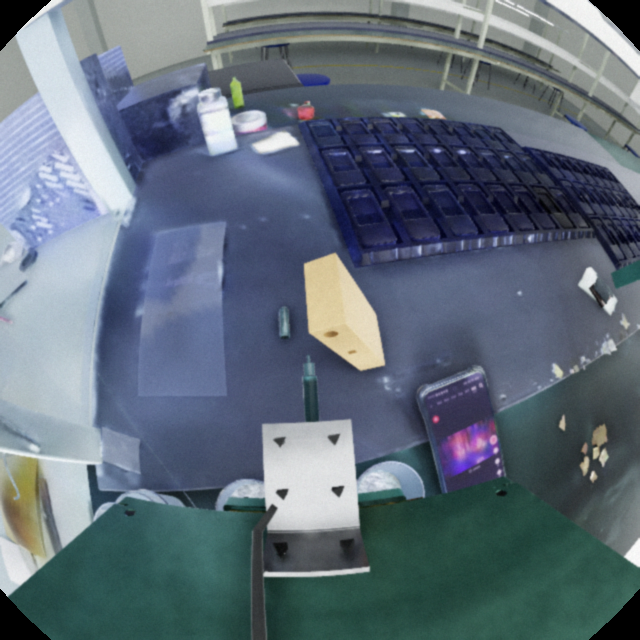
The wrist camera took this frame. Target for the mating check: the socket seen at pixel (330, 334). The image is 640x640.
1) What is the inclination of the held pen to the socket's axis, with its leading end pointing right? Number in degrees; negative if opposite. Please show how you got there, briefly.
Leading end at (308, 354)
30 mm back along its center line: (311, 401)
If it were straight, that would be at (311, 401)
The difference has a component of 1.4 px left
At about 1.62 px/mm, that's 1.4 / 1.62 = 0.9 mm
Its tail end leans asin(0.9 / 30) = 2° that way, so its leading end points right
Answer: +2
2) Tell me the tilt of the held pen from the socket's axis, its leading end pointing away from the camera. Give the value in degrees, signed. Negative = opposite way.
-14
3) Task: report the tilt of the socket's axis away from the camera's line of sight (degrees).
67
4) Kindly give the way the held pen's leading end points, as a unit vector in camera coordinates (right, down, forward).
[-0.06, -0.98, 0.21]
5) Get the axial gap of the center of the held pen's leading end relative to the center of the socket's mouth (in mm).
13.1
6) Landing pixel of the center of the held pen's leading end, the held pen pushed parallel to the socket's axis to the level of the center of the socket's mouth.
(306, 335)
